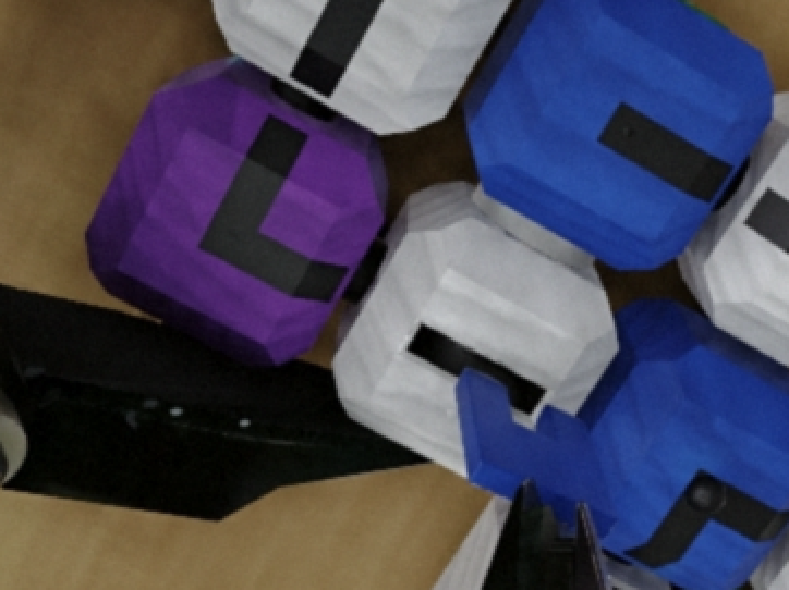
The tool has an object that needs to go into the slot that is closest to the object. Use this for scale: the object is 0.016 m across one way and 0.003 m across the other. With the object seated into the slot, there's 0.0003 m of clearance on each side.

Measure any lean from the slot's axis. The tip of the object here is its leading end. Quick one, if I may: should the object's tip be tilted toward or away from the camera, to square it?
Away
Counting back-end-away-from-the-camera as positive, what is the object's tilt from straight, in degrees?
6 degrees
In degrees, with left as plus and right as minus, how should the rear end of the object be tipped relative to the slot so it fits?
+2°
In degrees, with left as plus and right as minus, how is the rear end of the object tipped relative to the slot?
-2°
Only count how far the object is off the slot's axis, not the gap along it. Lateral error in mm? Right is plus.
4.2 mm
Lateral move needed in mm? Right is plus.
-4.2 mm
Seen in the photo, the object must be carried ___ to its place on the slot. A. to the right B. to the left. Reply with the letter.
B
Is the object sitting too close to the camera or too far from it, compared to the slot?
Too far
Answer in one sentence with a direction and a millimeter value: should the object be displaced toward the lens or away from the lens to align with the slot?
It should be displaced 3.1 mm toward the lens.
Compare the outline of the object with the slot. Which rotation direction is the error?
Counterclockwise
